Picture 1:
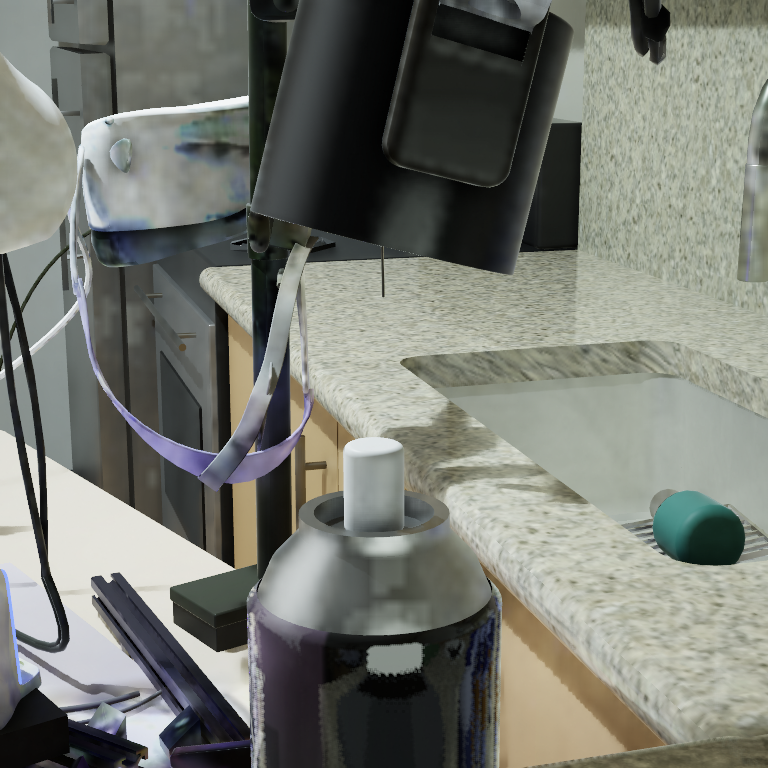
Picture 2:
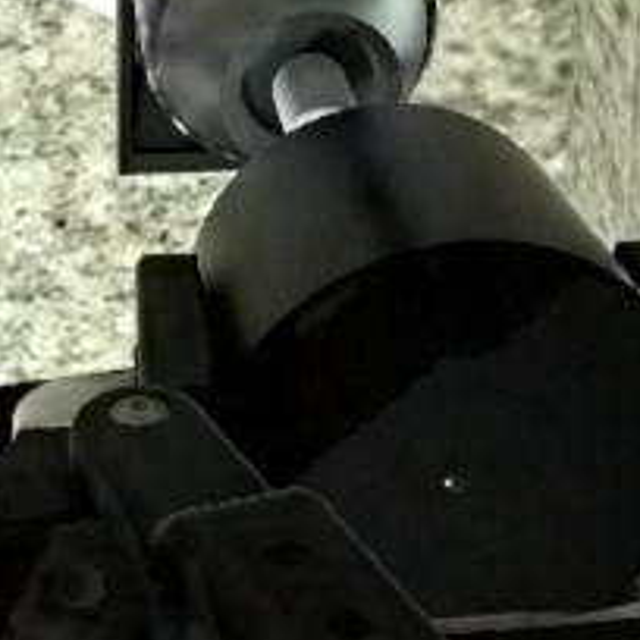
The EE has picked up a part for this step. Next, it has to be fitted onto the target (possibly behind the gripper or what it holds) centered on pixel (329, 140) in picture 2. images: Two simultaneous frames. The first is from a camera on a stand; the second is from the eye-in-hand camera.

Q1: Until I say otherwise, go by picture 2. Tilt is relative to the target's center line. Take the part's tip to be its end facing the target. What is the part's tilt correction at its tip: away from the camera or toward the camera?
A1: The tip needs 16° toward the camera.
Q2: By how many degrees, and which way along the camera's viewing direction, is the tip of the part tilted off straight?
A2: 16° away from the camera
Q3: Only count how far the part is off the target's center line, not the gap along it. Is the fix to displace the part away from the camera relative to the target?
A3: Yes
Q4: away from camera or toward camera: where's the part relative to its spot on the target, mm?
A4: toward camera, 2 mm
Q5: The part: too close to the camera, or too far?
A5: Too close
